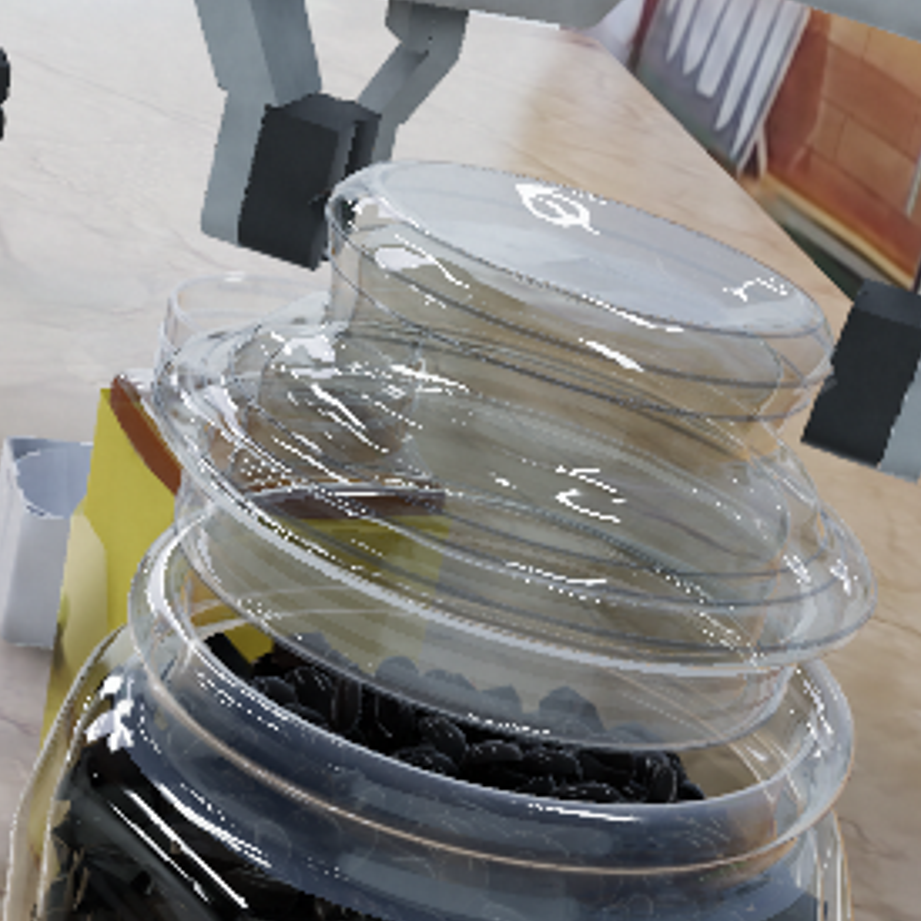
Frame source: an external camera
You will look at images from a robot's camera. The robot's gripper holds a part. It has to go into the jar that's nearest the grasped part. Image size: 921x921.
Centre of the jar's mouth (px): (500, 631)
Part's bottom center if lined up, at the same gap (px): (508, 601)
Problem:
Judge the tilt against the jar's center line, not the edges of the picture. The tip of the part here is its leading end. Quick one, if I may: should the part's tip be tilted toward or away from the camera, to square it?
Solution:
Away
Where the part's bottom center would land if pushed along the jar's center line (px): (470, 630)
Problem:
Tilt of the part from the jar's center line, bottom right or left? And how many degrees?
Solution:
Left, 4°
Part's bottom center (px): (477, 600)
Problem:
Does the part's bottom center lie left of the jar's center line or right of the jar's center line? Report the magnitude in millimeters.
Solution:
Left, 3.9 mm
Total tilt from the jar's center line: 5°
